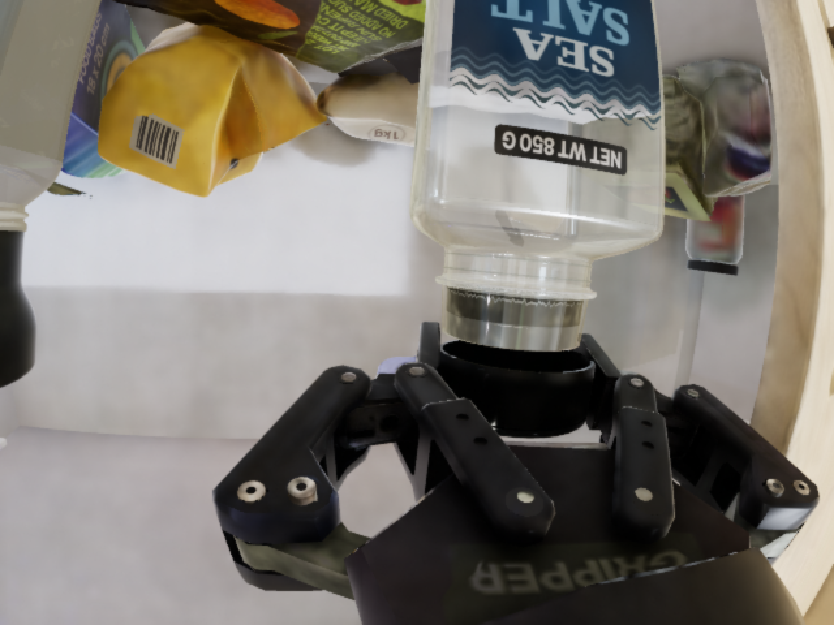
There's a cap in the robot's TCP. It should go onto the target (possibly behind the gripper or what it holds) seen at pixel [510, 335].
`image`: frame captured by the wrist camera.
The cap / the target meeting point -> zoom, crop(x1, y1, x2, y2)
crop(350, 250, 650, 550)
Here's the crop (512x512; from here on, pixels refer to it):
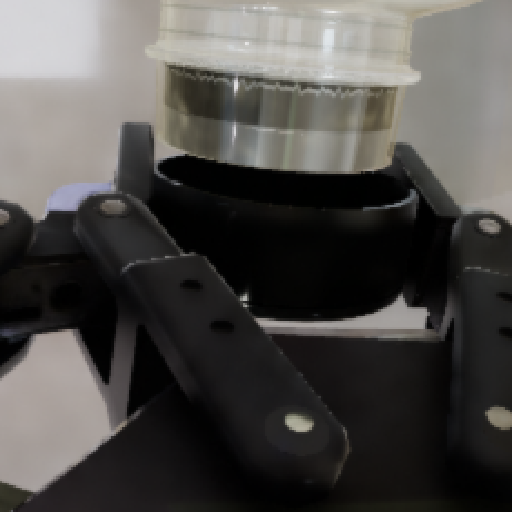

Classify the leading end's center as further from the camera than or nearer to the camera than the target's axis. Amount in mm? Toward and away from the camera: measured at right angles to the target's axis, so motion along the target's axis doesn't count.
Can't tell exactly from this view: probably between 5.0 mm nearer and 7.0 mm further. A closer look or another angle would help.

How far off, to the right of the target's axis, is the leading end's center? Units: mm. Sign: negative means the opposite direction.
2.8

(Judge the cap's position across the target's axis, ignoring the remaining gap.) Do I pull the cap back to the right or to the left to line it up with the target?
left

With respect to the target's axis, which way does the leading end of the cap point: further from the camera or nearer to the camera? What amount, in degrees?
0.9° further
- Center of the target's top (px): (273, 146)
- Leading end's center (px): (284, 176)
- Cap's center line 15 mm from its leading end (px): (275, 247)
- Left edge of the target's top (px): (156, 133)
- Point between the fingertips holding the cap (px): (264, 162)
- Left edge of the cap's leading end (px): (151, 161)
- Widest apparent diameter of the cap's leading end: 270 px
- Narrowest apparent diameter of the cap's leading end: 53 px
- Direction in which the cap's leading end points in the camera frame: [0.07, -0.99, -0.12]
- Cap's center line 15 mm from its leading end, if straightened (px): (275, 247)
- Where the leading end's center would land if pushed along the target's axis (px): (287, 150)
